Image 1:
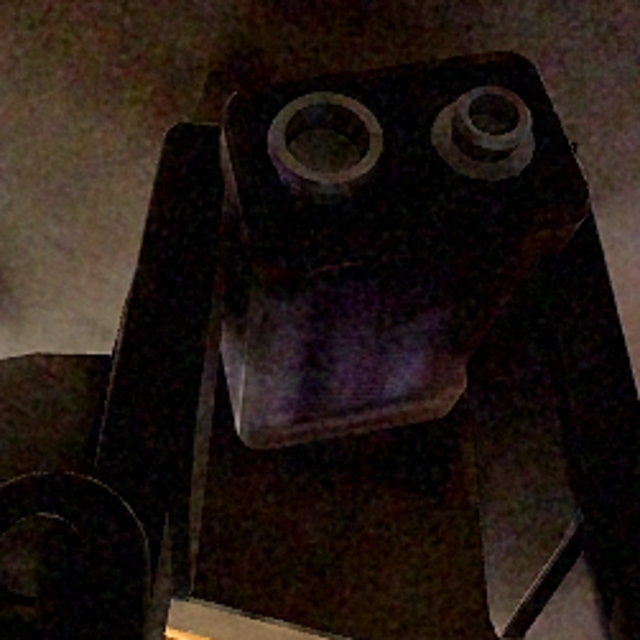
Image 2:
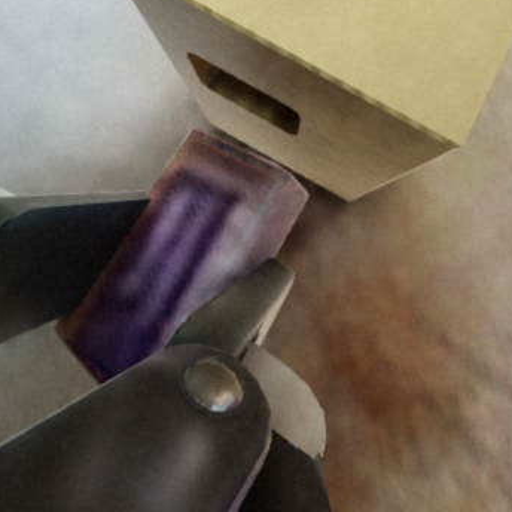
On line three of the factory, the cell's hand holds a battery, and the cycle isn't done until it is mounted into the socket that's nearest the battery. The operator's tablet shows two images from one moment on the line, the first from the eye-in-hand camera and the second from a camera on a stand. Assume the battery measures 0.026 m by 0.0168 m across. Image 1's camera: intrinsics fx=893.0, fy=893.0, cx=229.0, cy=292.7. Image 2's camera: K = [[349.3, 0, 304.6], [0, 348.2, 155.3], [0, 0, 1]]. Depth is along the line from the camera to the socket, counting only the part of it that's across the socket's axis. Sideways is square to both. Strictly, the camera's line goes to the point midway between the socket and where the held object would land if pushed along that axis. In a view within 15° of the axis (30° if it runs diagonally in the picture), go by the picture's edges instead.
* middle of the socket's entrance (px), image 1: (389, 418)
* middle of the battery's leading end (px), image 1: (334, 370)
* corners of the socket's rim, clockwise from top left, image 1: (301, 335), (500, 380), (485, 510), (272, 459)
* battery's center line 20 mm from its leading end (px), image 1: (357, 296)
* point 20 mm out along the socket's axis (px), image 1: (419, 358)
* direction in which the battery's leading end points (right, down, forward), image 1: [-0.01, 0.45, 0.89]
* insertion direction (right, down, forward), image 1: [-0.01, 0.46, 0.89]
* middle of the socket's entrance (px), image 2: (245, 97)
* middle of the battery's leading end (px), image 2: (252, 160)
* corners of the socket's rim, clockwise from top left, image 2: (182, 47), (301, 113), (297, 138), (202, 85)
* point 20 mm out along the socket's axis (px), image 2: (195, 174)
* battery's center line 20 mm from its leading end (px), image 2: (199, 244)
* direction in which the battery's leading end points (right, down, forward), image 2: [0.49, -0.84, 0.24]
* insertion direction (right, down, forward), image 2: [0.49, -0.84, 0.22]
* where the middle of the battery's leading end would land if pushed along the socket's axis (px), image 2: (279, 116)
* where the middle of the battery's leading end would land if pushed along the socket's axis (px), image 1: (323, 404)
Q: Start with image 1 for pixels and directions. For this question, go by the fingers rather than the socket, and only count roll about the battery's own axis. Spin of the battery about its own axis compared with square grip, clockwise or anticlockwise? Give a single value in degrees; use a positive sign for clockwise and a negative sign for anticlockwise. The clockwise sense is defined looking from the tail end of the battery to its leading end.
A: -16
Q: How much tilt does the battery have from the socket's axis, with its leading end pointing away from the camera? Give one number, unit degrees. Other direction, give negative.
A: 1
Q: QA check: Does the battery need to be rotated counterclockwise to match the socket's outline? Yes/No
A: No
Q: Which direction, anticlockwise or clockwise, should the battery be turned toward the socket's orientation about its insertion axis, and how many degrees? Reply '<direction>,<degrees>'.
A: clockwise,25
